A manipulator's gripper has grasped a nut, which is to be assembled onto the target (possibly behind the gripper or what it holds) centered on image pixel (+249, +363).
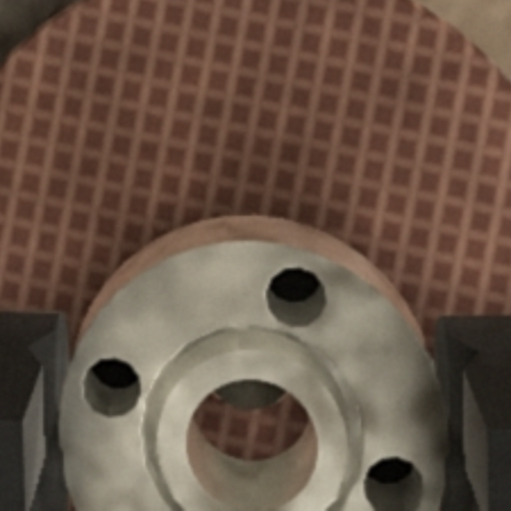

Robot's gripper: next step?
Shift the nut 2.2 mm toward the camera. Then guide it straight on.
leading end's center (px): (250, 399)
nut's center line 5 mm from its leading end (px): (251, 437)
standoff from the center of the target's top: 1.4 mm
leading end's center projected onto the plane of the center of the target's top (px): (250, 389)
